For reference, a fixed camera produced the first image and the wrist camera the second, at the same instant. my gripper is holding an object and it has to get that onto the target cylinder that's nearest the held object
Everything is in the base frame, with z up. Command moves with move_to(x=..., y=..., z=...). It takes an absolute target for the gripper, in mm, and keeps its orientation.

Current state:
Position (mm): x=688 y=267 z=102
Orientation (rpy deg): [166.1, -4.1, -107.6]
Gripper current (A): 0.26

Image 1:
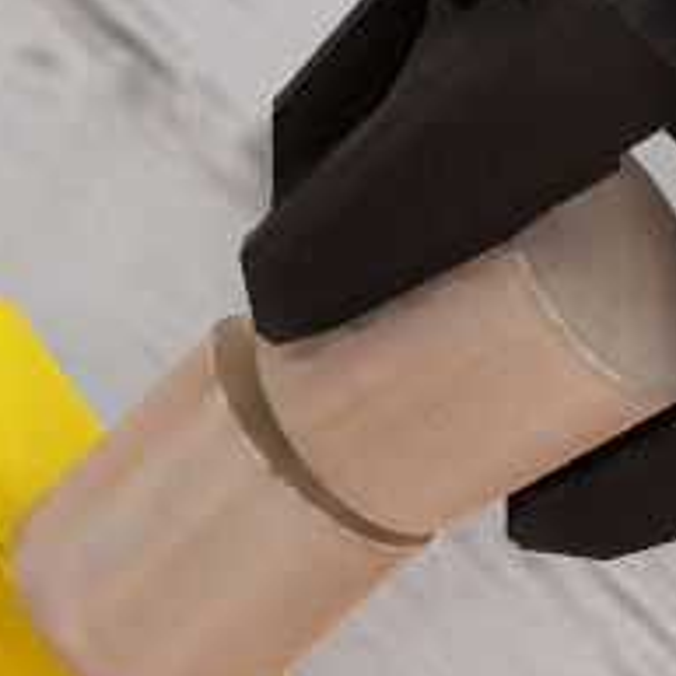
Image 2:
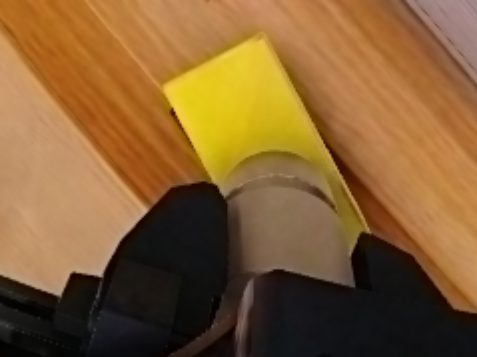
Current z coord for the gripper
102 mm
